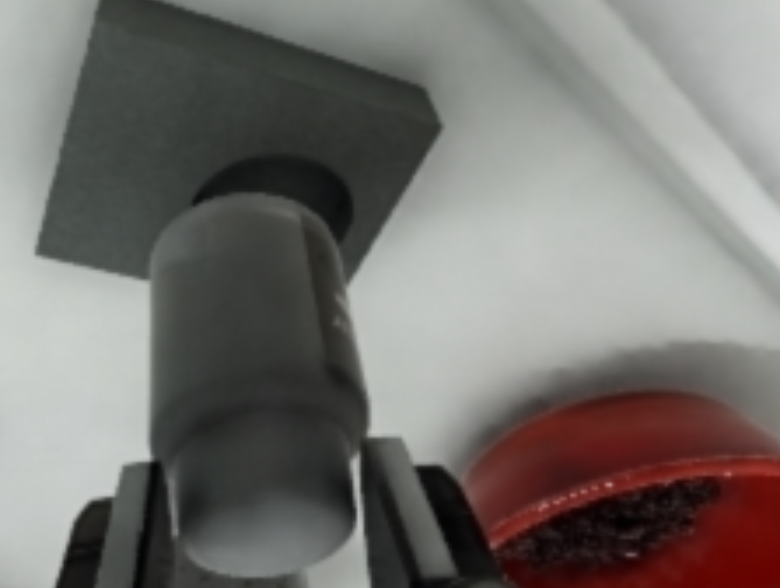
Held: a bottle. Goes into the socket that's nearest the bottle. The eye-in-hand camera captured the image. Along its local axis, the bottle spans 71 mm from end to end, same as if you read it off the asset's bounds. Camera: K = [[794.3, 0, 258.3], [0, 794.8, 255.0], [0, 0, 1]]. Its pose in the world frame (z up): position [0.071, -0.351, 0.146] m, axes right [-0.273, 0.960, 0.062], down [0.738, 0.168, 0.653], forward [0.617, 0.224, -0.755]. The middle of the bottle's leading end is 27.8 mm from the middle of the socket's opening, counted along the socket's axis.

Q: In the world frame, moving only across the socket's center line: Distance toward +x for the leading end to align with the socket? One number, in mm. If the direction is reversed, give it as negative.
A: 7
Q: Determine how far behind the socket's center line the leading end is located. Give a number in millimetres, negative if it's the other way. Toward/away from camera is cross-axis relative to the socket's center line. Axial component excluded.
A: -11
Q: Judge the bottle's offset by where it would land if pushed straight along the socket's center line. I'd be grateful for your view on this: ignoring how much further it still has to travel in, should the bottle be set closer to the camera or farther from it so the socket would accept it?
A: farther
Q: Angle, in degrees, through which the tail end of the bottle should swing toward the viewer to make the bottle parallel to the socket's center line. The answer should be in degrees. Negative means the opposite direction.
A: 0
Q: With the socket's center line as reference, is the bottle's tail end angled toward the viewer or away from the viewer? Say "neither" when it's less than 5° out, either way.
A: neither
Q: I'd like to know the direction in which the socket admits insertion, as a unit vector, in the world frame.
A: [0.00, 0.00, -1.00]
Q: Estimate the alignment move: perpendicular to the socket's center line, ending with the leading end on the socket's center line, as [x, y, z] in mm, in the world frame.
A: [7.4, 11.2, 0.0]
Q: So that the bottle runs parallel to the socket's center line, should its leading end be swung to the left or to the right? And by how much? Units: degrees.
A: Right, 1°
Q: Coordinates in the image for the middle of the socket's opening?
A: (271, 219)
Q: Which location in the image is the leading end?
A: (243, 259)
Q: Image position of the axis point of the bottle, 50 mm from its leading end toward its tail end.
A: (259, 432)
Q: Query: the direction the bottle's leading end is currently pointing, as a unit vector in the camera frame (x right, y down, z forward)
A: [-0.08, -0.65, 0.75]
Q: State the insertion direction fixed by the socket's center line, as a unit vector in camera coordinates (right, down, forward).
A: [-0.06, -0.65, 0.75]
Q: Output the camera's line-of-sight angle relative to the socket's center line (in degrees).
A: 39°
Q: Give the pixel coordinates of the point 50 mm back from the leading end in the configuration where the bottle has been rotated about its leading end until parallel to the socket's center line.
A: (255, 433)
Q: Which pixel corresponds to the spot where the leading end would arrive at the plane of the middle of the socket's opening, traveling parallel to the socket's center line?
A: (238, 190)
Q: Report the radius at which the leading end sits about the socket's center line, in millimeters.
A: 13 mm
